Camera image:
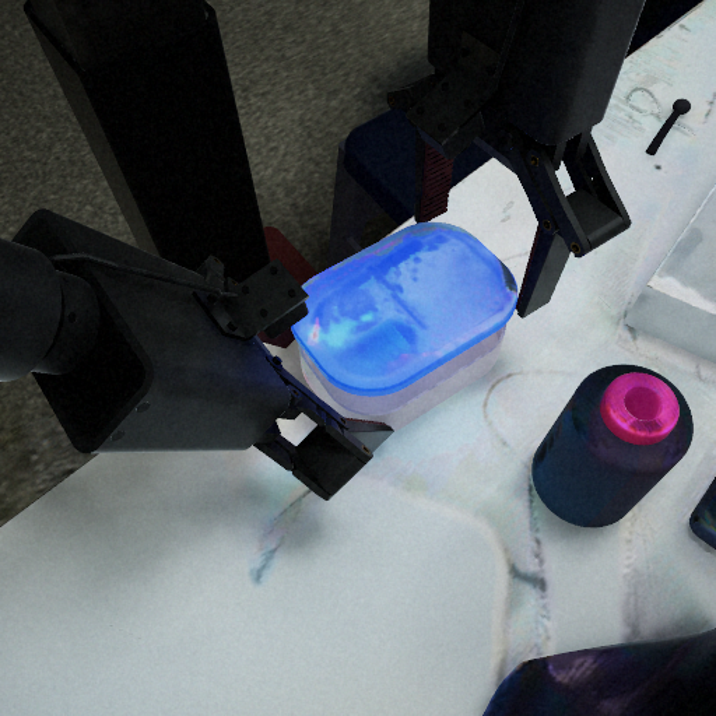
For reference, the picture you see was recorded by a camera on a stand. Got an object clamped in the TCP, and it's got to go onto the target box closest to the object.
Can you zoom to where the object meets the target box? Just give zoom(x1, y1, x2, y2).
zoom(210, 140, 610, 540)
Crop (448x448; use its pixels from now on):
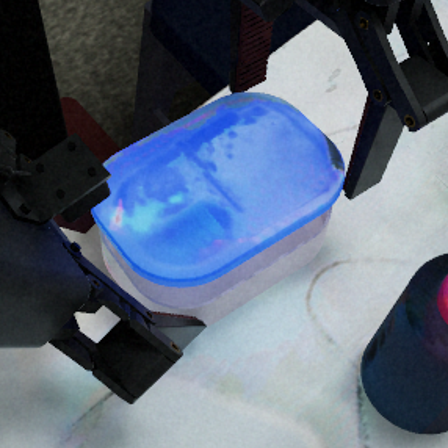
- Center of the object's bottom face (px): [217, 185]

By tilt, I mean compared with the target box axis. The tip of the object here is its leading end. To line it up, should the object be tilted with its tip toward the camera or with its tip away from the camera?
Tilt it 5° with its tip away from the camera.
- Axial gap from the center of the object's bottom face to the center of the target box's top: 24.7 mm

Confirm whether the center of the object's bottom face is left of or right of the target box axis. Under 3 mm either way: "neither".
neither
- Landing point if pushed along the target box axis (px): [215, 208]
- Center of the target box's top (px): [215, 209]
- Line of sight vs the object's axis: 38°
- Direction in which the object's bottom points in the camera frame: [0.06, 0.55, 0.83]
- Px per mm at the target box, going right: 1.7

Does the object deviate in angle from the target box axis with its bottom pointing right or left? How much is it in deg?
Right, 3°

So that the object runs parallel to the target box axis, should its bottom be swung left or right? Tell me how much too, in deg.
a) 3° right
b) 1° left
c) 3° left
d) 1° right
c
